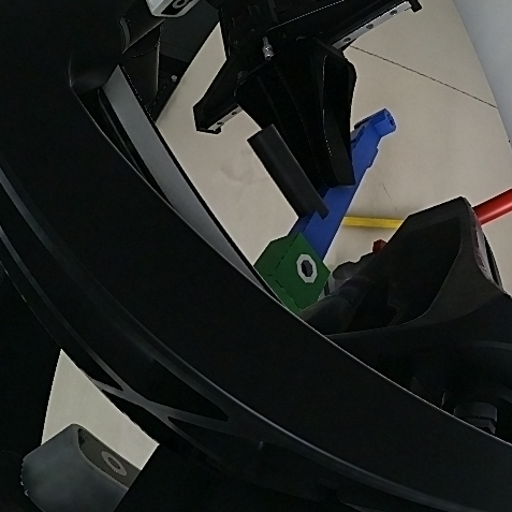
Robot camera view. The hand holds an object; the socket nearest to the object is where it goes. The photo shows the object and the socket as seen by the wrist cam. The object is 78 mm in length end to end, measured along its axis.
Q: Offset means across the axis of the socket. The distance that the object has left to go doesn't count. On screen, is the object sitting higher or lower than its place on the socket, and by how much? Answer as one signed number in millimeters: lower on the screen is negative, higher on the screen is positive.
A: -5 mm
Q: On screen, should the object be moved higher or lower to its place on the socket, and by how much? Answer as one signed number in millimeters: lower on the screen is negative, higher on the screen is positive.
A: +5 mm
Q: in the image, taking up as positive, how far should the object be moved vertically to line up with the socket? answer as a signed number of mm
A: +5 mm
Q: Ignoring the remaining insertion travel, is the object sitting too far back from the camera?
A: No.
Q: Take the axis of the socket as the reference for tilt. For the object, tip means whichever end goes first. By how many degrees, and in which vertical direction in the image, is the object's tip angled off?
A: 5.1° down
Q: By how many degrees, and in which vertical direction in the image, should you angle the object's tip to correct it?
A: 5.1° up
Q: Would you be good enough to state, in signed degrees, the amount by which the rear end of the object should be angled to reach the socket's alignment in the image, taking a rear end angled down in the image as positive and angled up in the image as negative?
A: +5.1°
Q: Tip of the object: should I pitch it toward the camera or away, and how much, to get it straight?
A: Away, 7.9°
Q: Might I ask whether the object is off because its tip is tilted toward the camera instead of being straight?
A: Yes
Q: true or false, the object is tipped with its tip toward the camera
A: true
